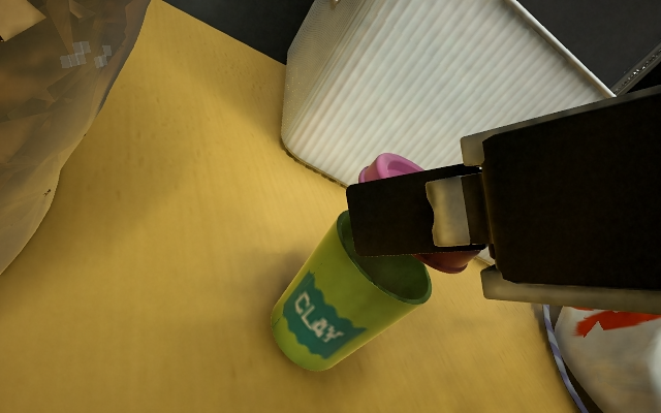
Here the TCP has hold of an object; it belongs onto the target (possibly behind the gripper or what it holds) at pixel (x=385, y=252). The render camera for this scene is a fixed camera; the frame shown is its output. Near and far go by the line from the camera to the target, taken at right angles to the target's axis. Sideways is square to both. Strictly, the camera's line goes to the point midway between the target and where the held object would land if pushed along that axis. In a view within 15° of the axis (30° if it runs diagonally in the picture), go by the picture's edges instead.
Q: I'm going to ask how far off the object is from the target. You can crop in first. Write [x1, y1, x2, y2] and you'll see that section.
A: [250, 120, 470, 340]
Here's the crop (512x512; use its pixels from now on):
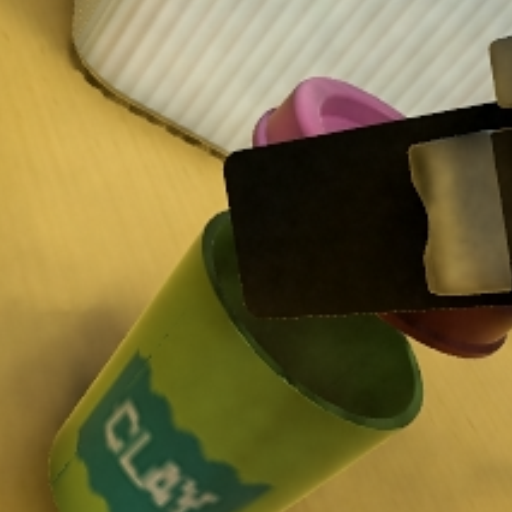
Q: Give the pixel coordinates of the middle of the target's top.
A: [316, 309]
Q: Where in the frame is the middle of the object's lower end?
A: [379, 226]
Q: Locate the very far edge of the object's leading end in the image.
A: [416, 190]
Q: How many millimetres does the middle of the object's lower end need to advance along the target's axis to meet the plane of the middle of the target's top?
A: 17.5 mm
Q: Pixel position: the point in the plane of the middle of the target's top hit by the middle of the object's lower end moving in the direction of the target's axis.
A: [307, 299]
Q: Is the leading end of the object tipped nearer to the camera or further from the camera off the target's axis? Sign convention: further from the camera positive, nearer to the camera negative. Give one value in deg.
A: 1
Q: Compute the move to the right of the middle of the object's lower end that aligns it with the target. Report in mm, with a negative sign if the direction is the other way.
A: 2.2
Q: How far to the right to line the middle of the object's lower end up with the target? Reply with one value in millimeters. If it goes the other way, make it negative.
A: 2.2
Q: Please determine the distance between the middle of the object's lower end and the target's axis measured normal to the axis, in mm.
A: 2.2 mm
